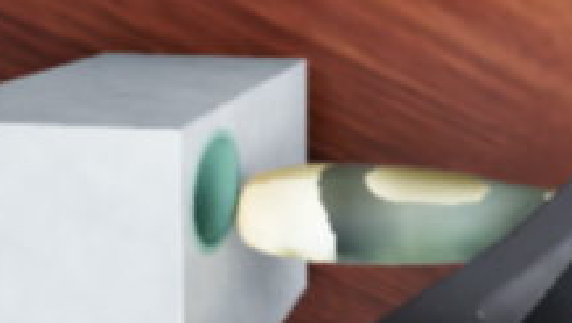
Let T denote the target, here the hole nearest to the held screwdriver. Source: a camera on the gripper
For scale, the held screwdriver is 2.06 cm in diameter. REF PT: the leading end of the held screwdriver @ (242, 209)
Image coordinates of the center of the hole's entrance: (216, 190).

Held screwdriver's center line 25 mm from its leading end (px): (359, 213)
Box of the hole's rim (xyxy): [193, 135, 237, 246]
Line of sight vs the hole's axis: 68.6°
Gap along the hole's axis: 1 mm
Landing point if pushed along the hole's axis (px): (237, 209)
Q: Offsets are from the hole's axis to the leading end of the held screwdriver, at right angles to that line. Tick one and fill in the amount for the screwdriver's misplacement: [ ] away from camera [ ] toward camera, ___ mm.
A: Away from camera, 13 mm
